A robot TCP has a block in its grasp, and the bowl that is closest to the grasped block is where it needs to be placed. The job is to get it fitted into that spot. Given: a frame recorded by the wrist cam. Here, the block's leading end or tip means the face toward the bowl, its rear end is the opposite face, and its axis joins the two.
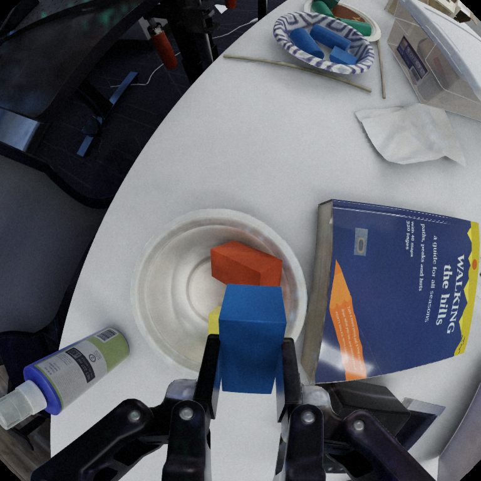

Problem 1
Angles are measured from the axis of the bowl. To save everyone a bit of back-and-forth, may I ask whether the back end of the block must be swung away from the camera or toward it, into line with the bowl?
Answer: Toward
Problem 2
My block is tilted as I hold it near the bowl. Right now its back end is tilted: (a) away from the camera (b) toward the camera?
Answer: a
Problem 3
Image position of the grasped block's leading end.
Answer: (251, 326)
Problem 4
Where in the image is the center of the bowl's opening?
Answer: (213, 303)
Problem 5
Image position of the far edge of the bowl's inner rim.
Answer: (192, 370)
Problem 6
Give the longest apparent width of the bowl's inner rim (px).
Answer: 163 px
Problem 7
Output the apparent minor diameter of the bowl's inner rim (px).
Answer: 155 px
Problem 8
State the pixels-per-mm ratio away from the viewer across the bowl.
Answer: 1.2
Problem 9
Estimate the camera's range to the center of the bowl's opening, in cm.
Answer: 18.6 cm
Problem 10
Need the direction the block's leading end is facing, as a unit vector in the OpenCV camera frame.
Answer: [0.07, -0.34, 0.94]
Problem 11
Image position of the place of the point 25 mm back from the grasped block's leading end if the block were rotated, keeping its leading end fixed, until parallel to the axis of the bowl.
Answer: (251, 343)
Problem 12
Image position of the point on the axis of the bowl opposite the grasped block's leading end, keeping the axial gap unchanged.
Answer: (200, 321)
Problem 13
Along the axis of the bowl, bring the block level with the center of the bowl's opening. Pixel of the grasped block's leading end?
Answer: (251, 306)
